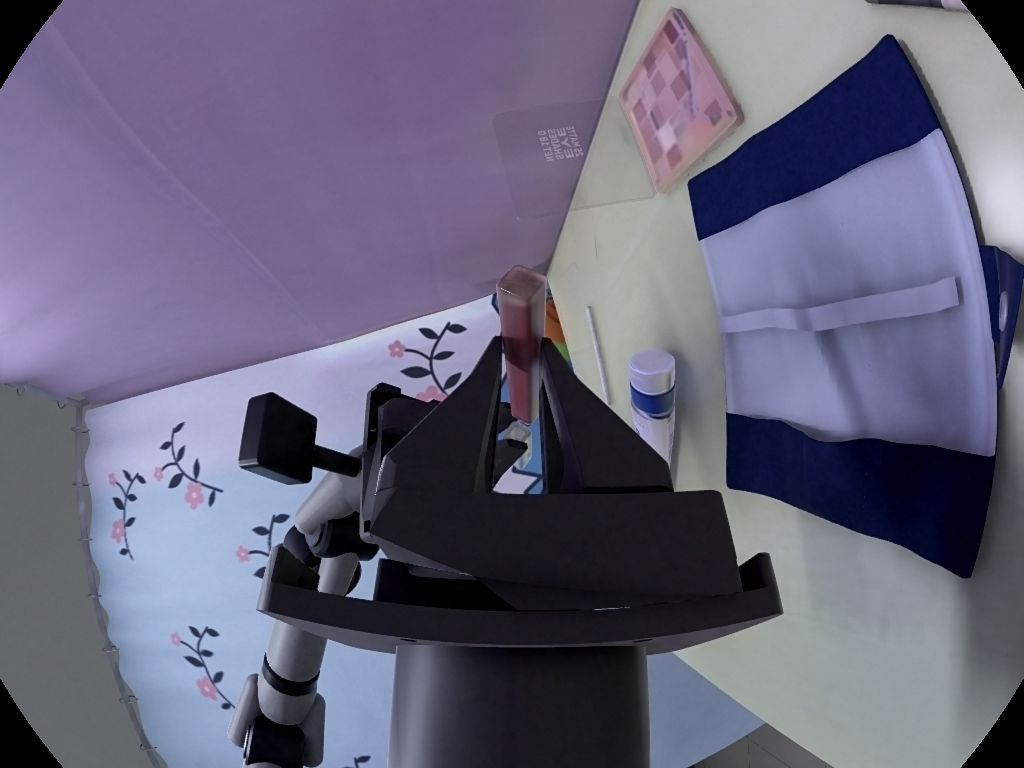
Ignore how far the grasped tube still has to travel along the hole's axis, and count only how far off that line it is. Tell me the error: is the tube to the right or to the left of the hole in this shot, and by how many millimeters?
To the right, 6 millimeters

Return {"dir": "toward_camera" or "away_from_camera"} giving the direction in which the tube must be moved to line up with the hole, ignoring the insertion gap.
{"dir": "toward_camera"}

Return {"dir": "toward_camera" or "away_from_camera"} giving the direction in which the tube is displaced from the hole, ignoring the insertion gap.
{"dir": "away_from_camera"}
